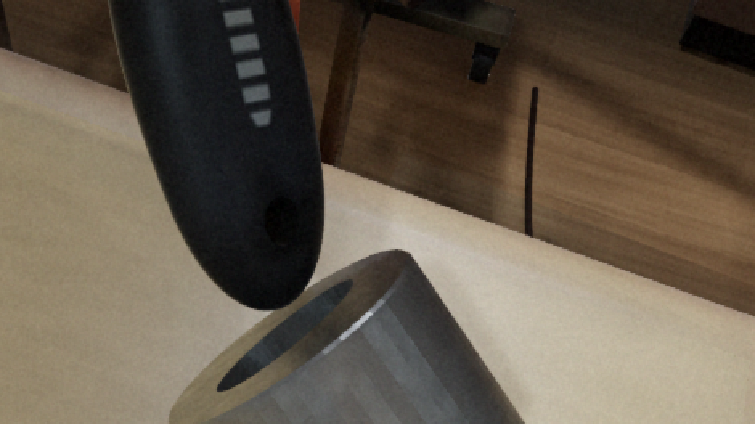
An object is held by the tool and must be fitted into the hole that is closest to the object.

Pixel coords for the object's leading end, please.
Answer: (279, 308)
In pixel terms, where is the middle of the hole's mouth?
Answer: (286, 333)
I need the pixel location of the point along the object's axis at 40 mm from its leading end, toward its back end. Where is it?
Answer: (215, 64)
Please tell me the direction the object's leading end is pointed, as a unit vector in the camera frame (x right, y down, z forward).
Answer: [0.24, 0.96, 0.17]
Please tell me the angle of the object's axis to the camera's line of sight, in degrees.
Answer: 80°
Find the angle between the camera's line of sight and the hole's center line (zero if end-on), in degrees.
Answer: 78°
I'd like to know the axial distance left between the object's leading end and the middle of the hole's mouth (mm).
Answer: 2.1 mm
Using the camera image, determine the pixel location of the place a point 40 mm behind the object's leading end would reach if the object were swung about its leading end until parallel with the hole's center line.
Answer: (130, 102)
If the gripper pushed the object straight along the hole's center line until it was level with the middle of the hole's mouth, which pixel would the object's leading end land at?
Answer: (286, 318)
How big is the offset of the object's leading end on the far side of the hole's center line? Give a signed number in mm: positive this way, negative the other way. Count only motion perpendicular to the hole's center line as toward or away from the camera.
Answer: 9.3
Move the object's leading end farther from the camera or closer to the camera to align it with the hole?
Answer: closer
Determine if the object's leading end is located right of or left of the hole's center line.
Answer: right
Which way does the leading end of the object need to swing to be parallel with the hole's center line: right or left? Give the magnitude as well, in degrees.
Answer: right, 21°
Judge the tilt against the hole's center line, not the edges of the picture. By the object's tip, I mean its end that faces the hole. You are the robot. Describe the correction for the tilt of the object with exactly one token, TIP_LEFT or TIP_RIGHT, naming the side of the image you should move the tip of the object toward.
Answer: TIP_RIGHT
